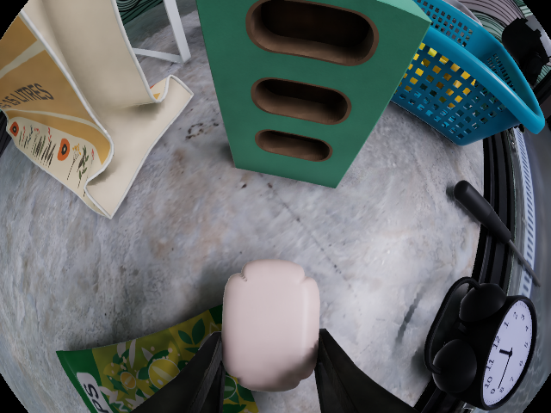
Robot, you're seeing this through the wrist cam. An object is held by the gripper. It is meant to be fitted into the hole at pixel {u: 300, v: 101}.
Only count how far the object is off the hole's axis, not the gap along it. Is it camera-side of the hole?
No.

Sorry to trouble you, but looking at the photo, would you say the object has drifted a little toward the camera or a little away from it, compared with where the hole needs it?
away

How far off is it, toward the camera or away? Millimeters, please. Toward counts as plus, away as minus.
-28.9 mm

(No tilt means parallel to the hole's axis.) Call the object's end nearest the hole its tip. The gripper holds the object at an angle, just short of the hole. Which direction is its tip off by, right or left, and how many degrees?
Left, 10.0 degrees

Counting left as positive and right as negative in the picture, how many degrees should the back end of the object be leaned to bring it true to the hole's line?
10.0°

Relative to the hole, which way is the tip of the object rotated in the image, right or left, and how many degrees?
Left, 10.0 degrees
